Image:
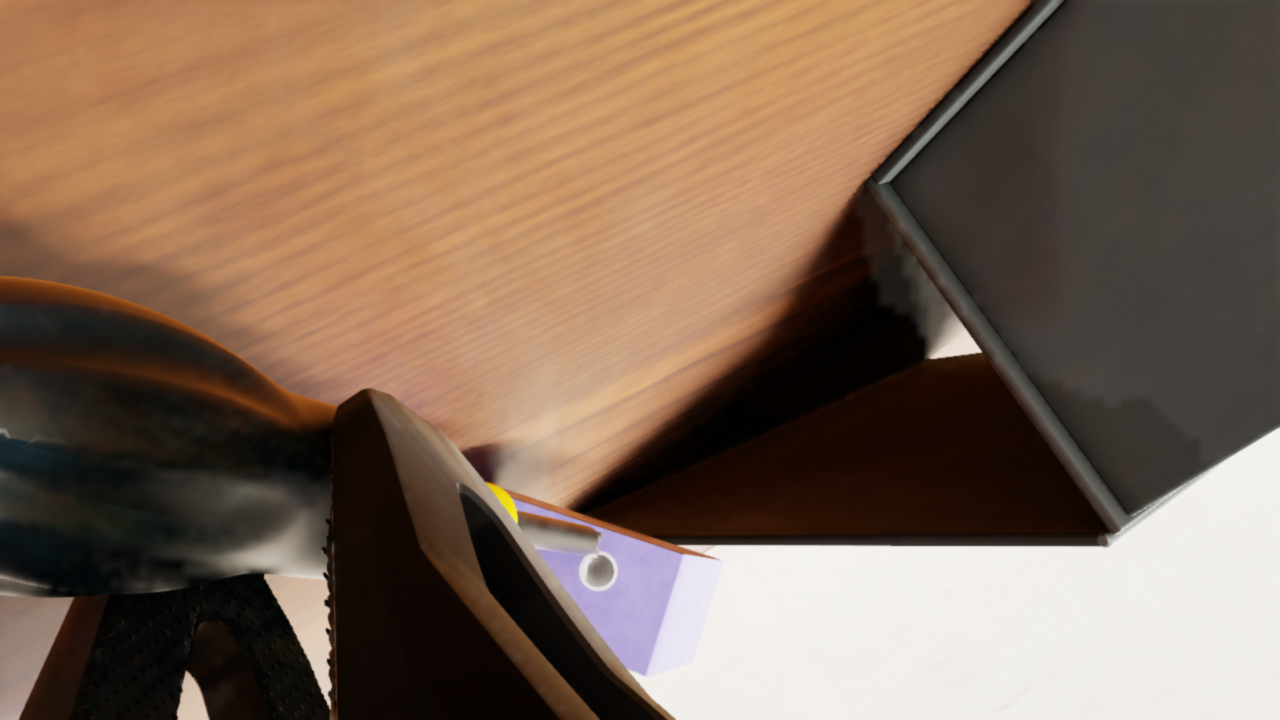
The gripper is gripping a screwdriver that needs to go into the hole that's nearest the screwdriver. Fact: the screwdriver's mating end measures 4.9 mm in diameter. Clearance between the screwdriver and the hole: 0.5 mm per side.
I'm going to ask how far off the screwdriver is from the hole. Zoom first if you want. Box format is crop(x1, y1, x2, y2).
crop(520, 480, 700, 660)
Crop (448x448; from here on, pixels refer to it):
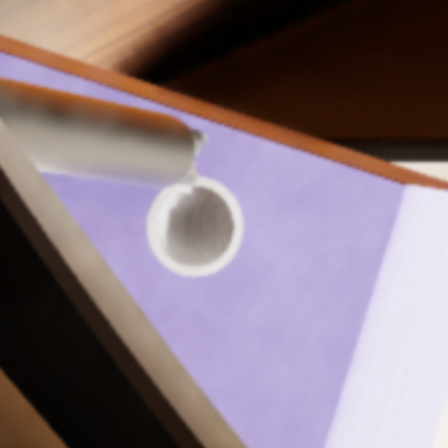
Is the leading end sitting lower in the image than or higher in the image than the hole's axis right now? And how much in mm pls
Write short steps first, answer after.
Leading end at (189, 156), hole at (194, 226)
Gap along the axis ≈ 20.7 mm
Pushed straight in, it lands at (256, 167)
Its miss has a component of 59.1 px toward the top of the picture
Scale that way ≈ 13.75 px/mm
Offset = 59.1 / 13.75 = 4.3 mm
Answer: Higher, 4.3 mm
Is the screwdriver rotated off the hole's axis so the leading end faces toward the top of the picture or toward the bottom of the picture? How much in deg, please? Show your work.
Leading end at (189, 156)
30 mm back along its center line: (25, 125)
If it were straight, that would be at (65, 137)
The difference has a component of 11.8 px toward the top of the picture
At about 17.34 px/mm, that's 11.8 / 17.34 = 0.7 mm
Its tail end leans asin(0.7 / 30) = 1° that way, so its leading end points toward the bottom of the picture
Answer: Down, 1°
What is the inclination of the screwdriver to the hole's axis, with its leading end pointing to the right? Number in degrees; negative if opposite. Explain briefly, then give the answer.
Leading end at (189, 156)
30 mm back along its center line: (25, 125)
If it were straight, that would be at (65, 137)
The difference has a component of 40.9 px to the left
At about 16.55 px/mm, that's 40.9 / 16.55 = 2.5 mm
Its tail end leans asin(2.5 / 30) = 5° that way, so its leading end points to the right
Answer: +5
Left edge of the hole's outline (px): (155, 226)
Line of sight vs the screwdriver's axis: 19°
